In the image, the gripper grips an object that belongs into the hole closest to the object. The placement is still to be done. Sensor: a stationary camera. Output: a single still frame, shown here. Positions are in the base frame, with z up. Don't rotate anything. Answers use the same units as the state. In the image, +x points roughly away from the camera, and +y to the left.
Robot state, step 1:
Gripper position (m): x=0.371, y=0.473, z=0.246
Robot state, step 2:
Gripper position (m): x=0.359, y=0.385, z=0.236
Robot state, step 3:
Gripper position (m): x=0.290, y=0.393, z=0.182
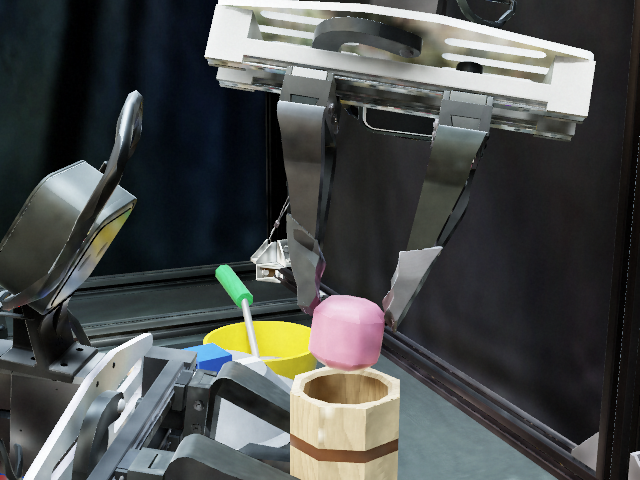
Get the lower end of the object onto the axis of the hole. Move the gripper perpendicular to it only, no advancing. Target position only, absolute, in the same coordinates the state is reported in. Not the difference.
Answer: x=0.288, y=0.391, z=0.182

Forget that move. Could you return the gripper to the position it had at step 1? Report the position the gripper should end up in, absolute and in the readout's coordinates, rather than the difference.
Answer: x=0.371, y=0.473, z=0.246
